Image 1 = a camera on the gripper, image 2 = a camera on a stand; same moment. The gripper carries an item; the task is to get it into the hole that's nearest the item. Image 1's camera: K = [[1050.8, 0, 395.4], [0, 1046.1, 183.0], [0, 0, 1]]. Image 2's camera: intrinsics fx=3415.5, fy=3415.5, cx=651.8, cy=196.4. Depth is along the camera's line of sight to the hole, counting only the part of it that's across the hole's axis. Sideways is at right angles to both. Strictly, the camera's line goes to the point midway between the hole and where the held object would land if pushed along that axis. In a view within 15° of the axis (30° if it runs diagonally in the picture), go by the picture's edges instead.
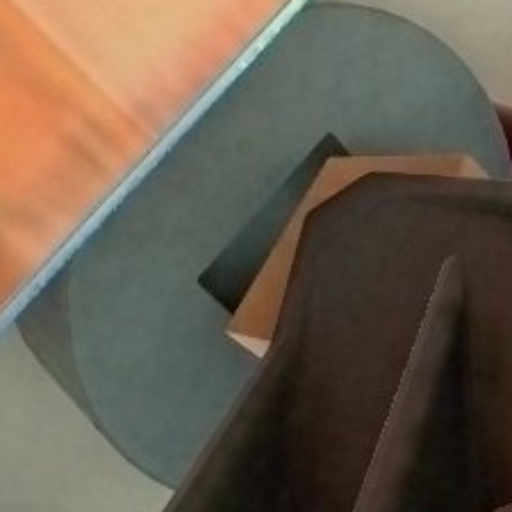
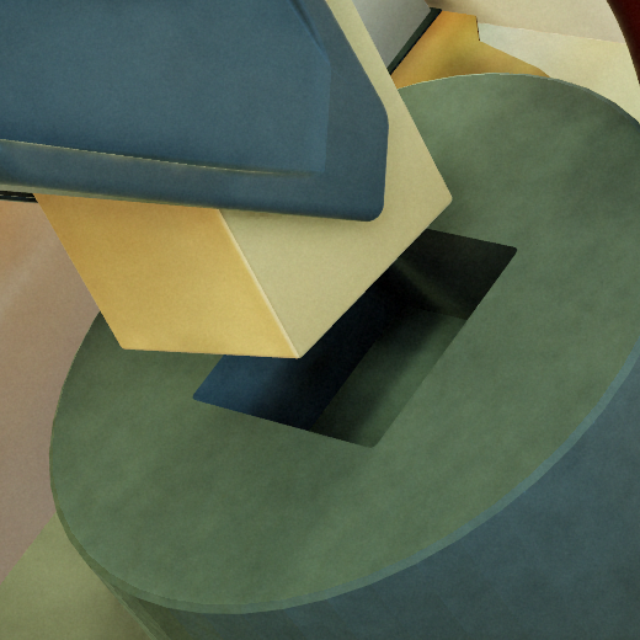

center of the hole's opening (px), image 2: x=353, y=324
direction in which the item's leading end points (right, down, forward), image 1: [-0.63, -0.01, 0.78]
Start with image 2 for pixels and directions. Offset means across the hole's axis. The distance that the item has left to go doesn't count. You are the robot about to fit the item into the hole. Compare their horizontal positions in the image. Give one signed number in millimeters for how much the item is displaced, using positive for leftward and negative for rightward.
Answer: +2.8 mm
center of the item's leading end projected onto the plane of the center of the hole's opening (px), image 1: x=307, y=273
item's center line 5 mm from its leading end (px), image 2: x=268, y=239
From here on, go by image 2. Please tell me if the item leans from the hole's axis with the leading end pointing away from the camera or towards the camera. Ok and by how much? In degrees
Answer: towards, 11°
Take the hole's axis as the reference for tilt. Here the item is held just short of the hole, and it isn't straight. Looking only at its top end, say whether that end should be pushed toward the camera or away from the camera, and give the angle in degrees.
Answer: Toward the camera, 11°
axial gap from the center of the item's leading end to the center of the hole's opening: 11.3 mm
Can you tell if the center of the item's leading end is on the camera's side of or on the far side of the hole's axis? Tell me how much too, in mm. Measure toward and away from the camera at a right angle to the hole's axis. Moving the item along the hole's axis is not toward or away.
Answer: camera's side, 0.3 mm
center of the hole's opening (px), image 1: x=321, y=264
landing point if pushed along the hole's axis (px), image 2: x=334, y=339
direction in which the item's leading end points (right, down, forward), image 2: [0.38, 0.81, 0.45]
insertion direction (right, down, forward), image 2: [0.41, 0.67, 0.62]
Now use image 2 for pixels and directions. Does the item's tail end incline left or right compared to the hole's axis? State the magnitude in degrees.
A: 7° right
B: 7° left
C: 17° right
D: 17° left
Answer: A
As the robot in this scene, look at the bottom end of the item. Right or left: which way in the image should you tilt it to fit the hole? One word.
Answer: right
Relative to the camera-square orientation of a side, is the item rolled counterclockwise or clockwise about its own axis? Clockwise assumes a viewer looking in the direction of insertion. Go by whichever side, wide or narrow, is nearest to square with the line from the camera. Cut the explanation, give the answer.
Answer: counterclockwise
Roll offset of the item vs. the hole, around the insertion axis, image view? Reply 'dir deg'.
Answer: ccw 5
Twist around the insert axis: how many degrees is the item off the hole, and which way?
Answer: 5°, counterclockwise
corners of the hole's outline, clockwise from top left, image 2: x=335, y=209, x=519, y=248, x=373, y=448, x=190, y=398
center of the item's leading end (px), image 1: x=347, y=296
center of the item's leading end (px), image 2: x=288, y=275
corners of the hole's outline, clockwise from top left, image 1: x=329, y=130, x=430, y=251, x=314, y=391, x=195, y=280
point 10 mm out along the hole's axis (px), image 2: x=312, y=266
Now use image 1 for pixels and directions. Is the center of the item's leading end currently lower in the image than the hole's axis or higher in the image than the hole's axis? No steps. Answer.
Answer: lower
